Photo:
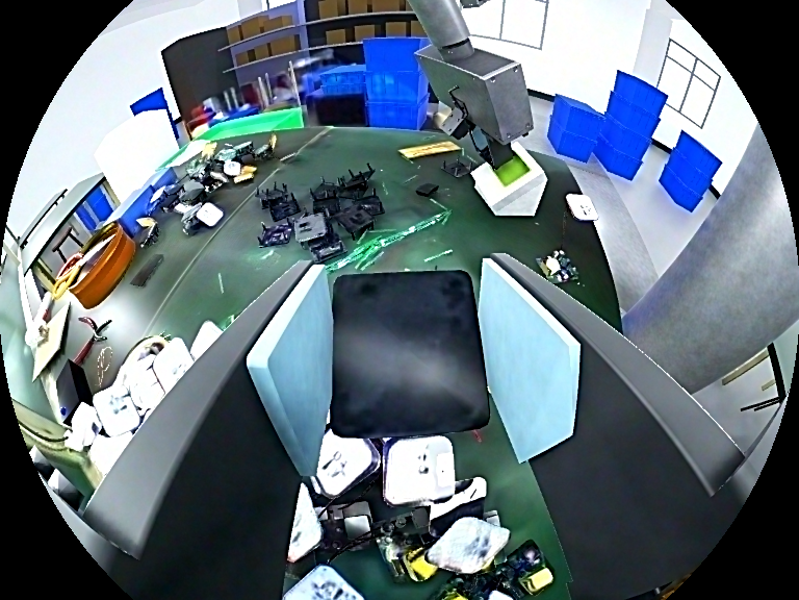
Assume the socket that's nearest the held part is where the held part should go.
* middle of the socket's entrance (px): (509, 167)
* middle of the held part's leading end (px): (496, 153)
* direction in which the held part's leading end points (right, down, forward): [0.69, 0.12, 0.72]
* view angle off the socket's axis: 42°
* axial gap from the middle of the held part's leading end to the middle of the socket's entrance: 11 mm
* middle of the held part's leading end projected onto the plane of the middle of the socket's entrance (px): (499, 158)
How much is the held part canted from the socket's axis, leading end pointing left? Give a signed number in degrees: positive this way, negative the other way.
-4
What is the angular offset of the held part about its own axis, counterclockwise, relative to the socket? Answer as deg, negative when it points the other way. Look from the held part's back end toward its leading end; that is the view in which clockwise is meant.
+9
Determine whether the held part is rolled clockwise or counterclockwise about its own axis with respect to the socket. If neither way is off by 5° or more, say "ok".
counterclockwise
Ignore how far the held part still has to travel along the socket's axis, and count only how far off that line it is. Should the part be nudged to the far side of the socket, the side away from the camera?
No
